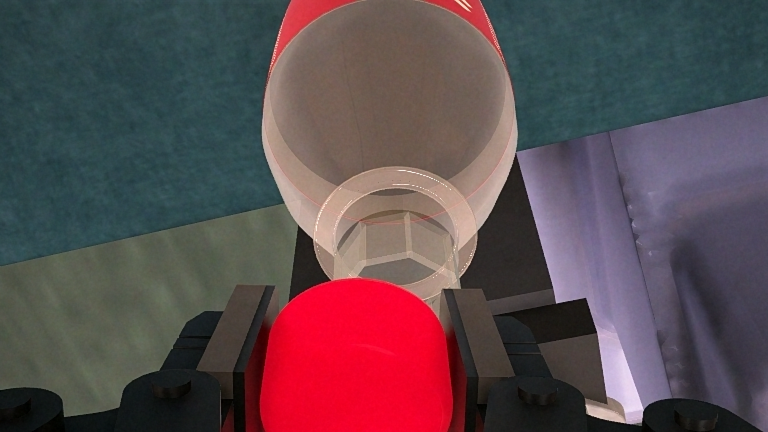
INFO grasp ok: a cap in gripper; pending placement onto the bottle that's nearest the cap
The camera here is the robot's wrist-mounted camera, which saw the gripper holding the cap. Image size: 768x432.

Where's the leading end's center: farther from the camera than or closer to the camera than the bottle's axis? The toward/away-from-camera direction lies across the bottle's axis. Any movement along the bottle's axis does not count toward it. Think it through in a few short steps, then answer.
Leading end at (357, 344), bottle at (398, 305)
Gap along the axis ≈ 14.6 mm
Pushed straight on, it lands at (358, 291)
Its miss has a component of 14.5 px closer to the camera
Scale that way ≈ 4.43 px/mm
Offset = 14.5 / 4.43 = 3.3 mm
So: Closer
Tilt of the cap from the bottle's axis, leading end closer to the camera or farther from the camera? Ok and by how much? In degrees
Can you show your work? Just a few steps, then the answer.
If it were straight, the cap would be seen about 40° from end-on
It's seen about 41° from end-on
Its rear end leans 41 - 40 = 1° farther from the camera, so its leading end points closer to the camera
So: Closer, 1°
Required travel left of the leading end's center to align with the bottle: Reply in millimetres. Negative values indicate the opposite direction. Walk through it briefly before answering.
Leading end at (357, 344), bottle at (398, 305)
Gap along the axis ≈ 14.6 mm
Pushed straight on, it lands at (358, 291)
Its miss has a component of 40.1 px left
Scale that way ≈ 5.56 px/mm
Offset = 40.1 / 5.56 = 7.2 mm
So: -7.2
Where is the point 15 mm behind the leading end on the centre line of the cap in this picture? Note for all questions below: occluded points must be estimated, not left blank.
(356, 410)
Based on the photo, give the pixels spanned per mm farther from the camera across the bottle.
4.4
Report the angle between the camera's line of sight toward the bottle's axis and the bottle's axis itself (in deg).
38°
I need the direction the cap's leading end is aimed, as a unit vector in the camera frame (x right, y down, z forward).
[-0.01, -0.55, 0.84]
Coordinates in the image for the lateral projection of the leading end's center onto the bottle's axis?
(400, 359)
